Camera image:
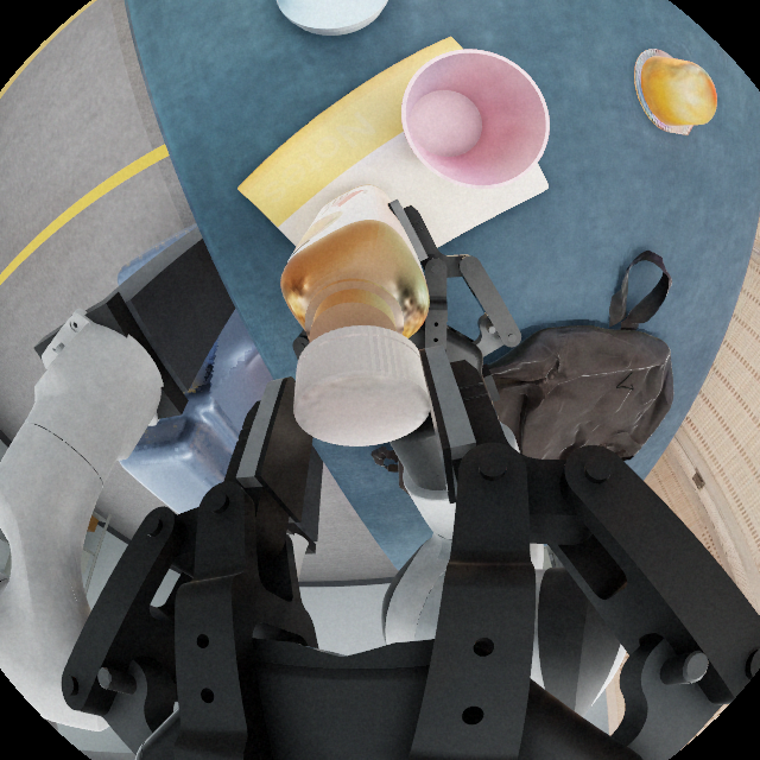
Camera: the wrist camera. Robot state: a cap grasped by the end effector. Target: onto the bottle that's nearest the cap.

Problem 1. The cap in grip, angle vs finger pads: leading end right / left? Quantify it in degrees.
0 deg
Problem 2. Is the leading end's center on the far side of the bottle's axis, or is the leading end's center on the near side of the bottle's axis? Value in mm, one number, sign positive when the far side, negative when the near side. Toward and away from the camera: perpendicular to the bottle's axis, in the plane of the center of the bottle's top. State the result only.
-2
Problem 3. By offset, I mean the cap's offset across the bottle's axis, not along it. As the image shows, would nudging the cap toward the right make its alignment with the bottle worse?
Yes
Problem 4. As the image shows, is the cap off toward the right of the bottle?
Yes
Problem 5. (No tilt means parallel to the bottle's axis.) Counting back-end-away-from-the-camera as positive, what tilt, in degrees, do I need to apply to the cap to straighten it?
-11 degrees
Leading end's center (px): [359, 370]
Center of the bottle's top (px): [352, 342]
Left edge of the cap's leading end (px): [297, 372]
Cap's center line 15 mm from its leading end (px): [362, 411]
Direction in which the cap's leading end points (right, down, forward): [-0.09, -0.80, 0.60]
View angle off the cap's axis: 51 deg
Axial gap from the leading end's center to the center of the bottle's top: 19 mm
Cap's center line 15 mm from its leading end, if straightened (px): [359, 405]
